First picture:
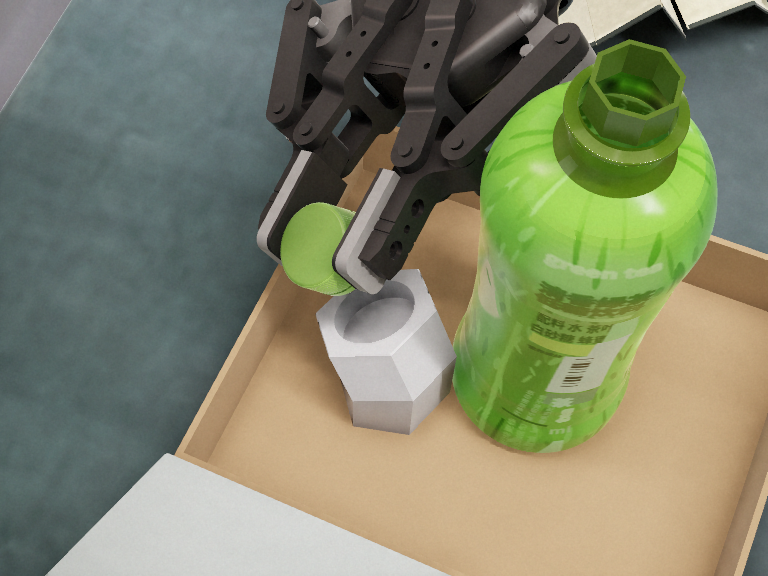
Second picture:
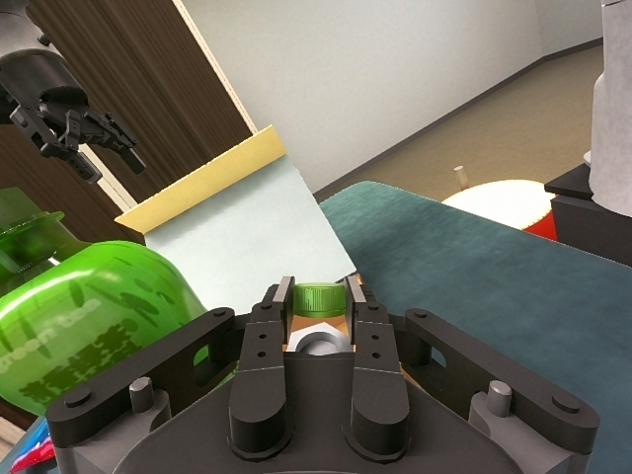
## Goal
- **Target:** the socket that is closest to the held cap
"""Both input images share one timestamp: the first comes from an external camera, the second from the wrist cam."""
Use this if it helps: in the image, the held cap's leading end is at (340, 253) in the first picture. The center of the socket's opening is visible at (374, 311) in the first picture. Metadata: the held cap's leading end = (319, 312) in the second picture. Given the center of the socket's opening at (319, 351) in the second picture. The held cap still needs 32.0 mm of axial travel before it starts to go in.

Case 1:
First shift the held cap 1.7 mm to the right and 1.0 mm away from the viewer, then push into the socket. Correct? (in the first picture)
Not yet. Swing the held cap's back end 28.6 degrees to the right and 21.1 degrees away from the viewer, pivoting on its leading end. Then make that move, and push it straight in.
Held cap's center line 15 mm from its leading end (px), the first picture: (313, 244)
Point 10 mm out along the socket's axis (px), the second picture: (319, 340)
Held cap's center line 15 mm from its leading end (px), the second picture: (319, 285)
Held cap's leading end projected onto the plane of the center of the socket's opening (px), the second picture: (320, 348)
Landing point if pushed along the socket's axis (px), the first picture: (370, 314)
